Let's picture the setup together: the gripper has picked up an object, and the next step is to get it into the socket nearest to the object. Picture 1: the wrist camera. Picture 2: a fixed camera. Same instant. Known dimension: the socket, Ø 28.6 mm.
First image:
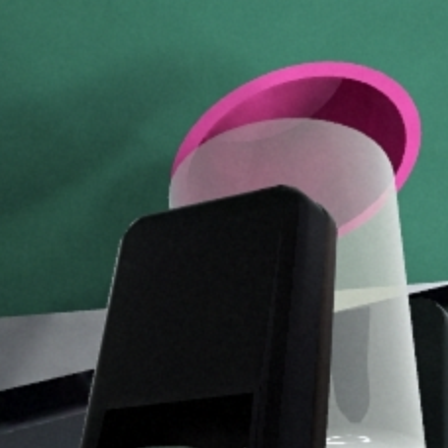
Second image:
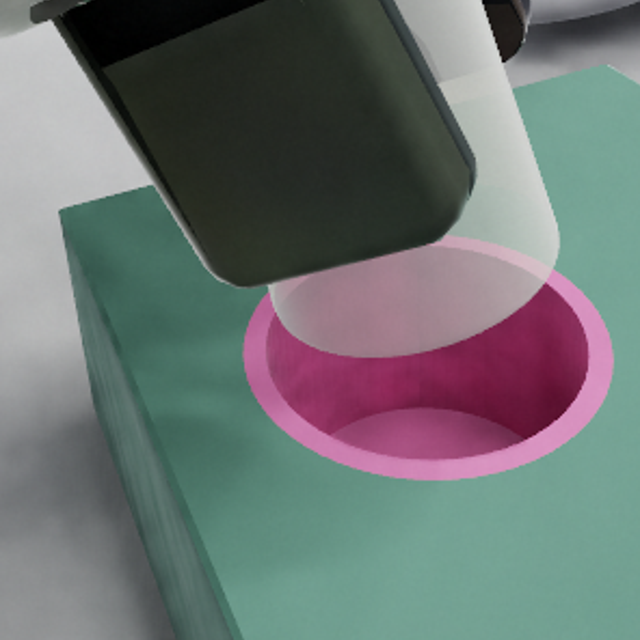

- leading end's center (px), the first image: [282, 191]
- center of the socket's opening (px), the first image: [299, 168]
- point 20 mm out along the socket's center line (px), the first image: [351, 288]
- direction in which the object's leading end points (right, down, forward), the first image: [-0.13, -0.83, 0.54]
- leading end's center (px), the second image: [412, 261]
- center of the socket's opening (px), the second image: [424, 338]
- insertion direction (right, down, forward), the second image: [0.07, 0.91, 0.40]
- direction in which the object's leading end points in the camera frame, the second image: [0.29, 0.90, 0.33]
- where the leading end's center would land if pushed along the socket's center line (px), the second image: [414, 308]
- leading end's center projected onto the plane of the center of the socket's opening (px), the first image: [270, 161]
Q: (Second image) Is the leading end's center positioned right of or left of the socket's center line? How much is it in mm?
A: left, 0.8 mm
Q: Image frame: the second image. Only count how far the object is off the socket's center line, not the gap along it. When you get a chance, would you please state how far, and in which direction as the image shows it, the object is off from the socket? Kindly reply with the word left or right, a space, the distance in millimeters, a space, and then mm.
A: left 0.8 mm
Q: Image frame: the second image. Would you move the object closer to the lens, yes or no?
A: Yes
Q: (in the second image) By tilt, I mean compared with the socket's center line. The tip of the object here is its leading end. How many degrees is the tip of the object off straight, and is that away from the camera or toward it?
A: 2°, toward the camera
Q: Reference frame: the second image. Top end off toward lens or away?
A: away
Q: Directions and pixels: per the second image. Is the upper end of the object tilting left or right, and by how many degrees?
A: Left, 13 degrees
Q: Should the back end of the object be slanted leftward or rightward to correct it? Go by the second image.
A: It should be slanted rightward.
